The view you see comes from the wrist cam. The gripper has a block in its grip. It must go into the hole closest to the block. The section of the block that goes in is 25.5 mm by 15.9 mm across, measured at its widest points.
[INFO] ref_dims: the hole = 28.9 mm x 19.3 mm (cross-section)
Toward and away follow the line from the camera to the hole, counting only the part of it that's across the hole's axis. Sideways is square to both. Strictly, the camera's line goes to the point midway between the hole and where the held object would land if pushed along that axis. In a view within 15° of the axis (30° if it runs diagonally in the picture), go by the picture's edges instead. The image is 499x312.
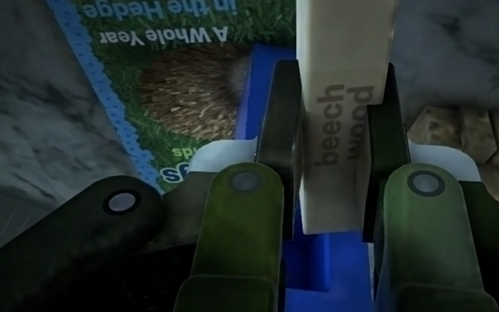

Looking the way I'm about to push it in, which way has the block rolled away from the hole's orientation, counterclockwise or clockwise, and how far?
Counterclockwise, 4°.

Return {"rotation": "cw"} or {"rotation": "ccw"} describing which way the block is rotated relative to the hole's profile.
{"rotation": "ccw"}

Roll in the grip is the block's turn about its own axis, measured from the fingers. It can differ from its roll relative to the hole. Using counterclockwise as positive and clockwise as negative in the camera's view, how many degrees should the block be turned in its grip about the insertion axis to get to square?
-7°

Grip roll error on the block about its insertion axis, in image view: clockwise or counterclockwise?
counterclockwise

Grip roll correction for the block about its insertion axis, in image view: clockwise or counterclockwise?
clockwise

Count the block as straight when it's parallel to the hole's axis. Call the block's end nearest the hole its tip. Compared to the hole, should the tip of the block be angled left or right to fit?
Left.

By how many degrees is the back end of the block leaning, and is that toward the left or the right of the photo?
17°, toward the left.
